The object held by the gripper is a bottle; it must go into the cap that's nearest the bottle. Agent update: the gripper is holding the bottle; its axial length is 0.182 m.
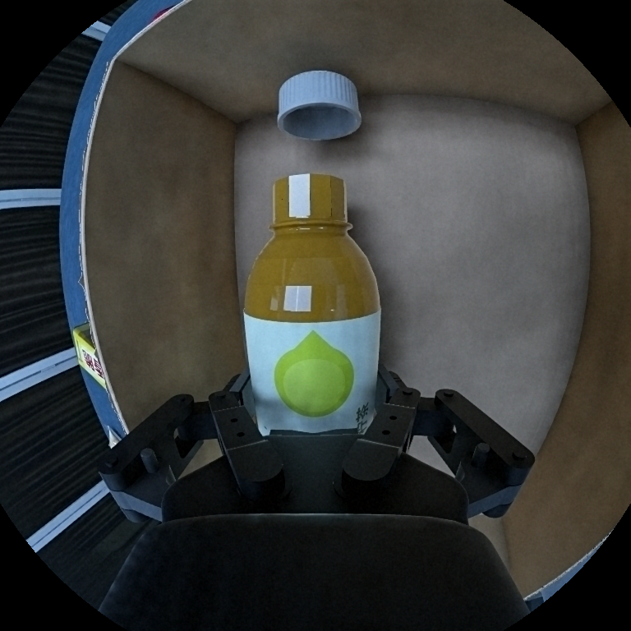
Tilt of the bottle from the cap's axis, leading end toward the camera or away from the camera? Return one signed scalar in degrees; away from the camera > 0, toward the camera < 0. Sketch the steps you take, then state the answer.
If it were straight, the bottle would be seen about 74° from end-on
It's seen about 74° from end-on
Its tail end leans 74 - 74 = 0°
So: 0
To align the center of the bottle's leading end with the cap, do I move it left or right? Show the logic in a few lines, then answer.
Leading end at [309, 184], cap at [319, 123]
Gap along the axis ≈ 33.1 mm
Pushed straight in, it lands at [307, 126]
Its miss has a component of 12.0 px left
Scale that way ≈ 2.0 px/mm
Offset = 12.0 / 2.0 = 6.0 mm
So: right
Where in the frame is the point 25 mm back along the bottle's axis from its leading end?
[310, 234]
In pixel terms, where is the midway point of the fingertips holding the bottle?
[314, 381]
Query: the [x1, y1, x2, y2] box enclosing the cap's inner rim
[282, 104, 356, 138]
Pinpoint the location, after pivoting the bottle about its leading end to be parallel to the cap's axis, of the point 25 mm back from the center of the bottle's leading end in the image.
[311, 234]
